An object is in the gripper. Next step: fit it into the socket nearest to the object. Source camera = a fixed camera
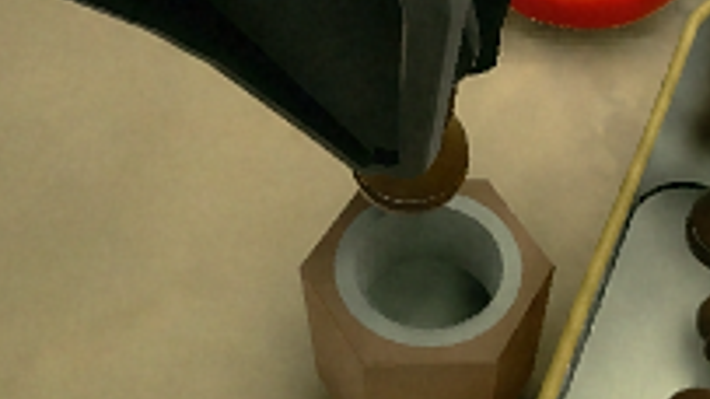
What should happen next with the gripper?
Swing the object's back end 12 degrees away from the camera, pivoting on its leading end. Move the object 3 mm right and 12 mm towards the camera. Then push it straight in.
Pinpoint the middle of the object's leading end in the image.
(410, 168)
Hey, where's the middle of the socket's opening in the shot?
(429, 264)
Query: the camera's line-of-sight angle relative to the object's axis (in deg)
26 degrees
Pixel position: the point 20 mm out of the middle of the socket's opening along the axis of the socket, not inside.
(431, 176)
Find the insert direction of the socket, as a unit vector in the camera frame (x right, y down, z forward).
[-0.11, 0.52, 0.85]
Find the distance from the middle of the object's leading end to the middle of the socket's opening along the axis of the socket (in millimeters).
6 mm
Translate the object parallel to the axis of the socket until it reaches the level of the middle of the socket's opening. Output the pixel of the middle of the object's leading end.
(410, 194)
